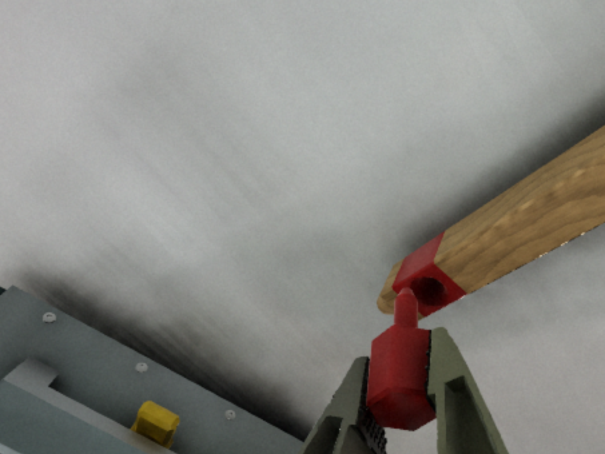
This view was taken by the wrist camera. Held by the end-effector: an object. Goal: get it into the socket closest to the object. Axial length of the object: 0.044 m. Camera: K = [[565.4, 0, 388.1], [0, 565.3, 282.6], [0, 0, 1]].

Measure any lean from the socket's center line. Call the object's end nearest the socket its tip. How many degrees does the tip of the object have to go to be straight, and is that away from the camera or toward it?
7°, toward the camera
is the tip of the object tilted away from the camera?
yes
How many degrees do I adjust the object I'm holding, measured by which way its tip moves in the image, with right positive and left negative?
15°
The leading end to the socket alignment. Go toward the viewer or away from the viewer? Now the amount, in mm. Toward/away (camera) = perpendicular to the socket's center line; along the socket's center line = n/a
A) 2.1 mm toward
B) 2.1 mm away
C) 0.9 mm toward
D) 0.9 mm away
B
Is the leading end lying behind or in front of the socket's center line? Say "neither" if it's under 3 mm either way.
neither
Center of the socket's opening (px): (429, 291)
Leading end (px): (406, 290)
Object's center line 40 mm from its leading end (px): (403, 398)
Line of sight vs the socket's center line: 47°
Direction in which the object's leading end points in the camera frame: [0.04, -0.67, 0.74]
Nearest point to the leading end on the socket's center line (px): (425, 303)
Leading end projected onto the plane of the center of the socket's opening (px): (411, 279)
